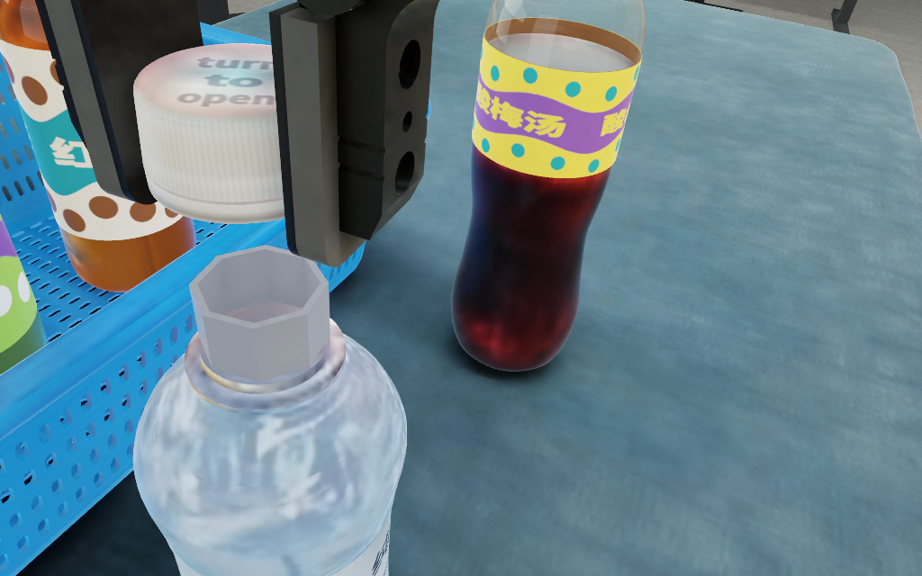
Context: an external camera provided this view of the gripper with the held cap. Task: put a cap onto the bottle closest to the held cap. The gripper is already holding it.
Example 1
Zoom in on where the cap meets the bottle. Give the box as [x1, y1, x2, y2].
[30, 10, 410, 390]
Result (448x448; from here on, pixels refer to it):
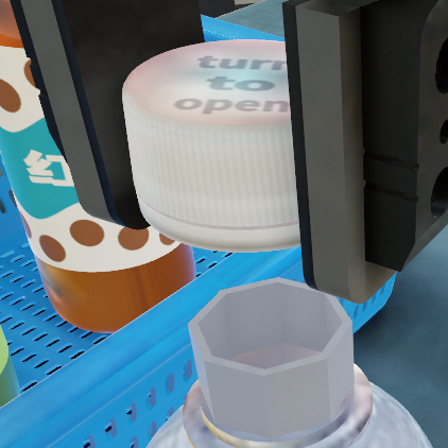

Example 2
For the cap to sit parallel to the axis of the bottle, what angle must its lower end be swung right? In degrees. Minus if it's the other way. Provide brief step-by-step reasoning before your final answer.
Lower end at (259,193)
10 mm back along its center line: (250,126)
If it were straight, that would be at (252,126)
The difference has a component of 1.7 px left
At about 7.89 px/mm, that's 1.7 / 7.89 = 0.2 mm
Its upper end leans asin(0.2 / 10) = 1° that way, so its lower end points right
Answer: -1

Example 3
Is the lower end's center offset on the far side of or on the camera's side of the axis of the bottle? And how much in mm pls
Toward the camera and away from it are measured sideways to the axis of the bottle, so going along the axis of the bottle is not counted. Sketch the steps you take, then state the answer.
Lower end at (259,193), bottle at (271,322)
Gap along the axis ≈ 25.2 mm
Pushed straight on, it lands at (274,332)
Its miss has a component of 10.4 px towards the camera
Scale that way ≈ 3.83 px/mm
Offset = 10.4 / 3.83 = 2.7 mm
Answer: 2.7 mm to the camera's side

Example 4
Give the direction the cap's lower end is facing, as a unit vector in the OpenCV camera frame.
[-0.08, 0.78, 0.62]
